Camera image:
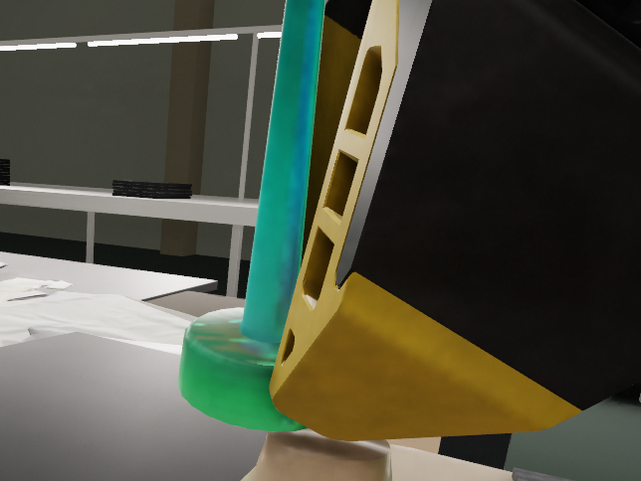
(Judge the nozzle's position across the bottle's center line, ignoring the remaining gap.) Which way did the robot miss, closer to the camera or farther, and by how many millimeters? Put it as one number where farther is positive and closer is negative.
-5.6 mm
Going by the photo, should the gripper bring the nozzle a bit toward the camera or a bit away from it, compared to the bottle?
A bit away from the camera, 5.6 mm.
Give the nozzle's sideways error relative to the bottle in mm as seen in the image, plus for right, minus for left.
-14.5 mm
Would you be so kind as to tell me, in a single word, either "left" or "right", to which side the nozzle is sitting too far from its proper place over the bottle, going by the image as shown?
left
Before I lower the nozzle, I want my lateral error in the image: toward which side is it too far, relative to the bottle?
The left.
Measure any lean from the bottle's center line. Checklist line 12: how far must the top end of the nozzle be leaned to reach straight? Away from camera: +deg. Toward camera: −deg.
9.3°
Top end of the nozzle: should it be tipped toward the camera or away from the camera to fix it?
away
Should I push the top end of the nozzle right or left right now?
Left
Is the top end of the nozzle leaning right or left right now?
Right
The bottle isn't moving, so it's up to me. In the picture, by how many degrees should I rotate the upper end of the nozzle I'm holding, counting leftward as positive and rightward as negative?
2.5°
